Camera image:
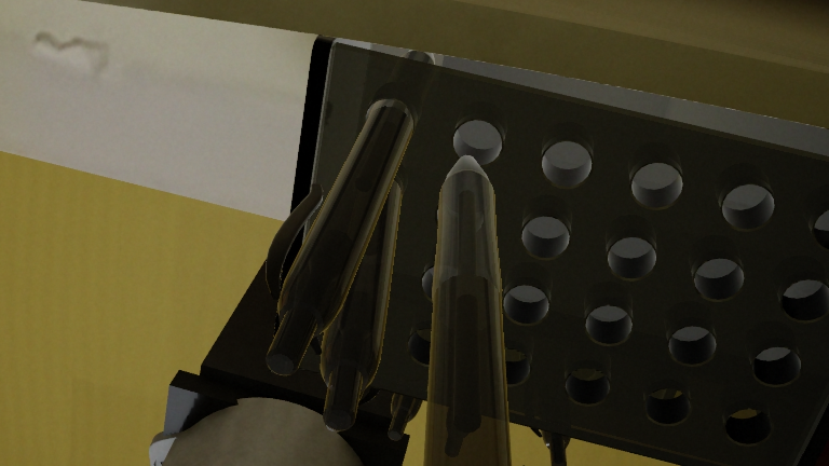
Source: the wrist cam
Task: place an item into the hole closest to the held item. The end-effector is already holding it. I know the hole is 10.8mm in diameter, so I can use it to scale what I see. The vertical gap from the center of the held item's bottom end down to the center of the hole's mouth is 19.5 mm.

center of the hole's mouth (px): (477, 143)
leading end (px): (466, 161)
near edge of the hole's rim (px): (483, 121)
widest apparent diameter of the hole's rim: 49 px
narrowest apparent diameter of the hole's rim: 45 px
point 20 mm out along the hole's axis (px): (467, 179)
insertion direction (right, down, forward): [0.16, -0.45, 0.88]
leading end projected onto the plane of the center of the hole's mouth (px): (476, 127)
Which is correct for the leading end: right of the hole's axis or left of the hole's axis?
left
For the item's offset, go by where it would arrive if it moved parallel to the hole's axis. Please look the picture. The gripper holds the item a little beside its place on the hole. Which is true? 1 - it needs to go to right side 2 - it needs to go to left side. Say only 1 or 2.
1
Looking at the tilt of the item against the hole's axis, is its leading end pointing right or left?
left
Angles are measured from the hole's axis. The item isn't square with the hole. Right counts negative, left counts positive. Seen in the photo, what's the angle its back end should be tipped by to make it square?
6.2°
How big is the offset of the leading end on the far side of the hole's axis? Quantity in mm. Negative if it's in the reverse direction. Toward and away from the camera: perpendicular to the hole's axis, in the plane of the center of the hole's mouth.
-3.6
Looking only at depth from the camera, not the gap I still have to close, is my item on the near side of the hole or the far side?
It's on the near side.
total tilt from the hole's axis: 6.2°
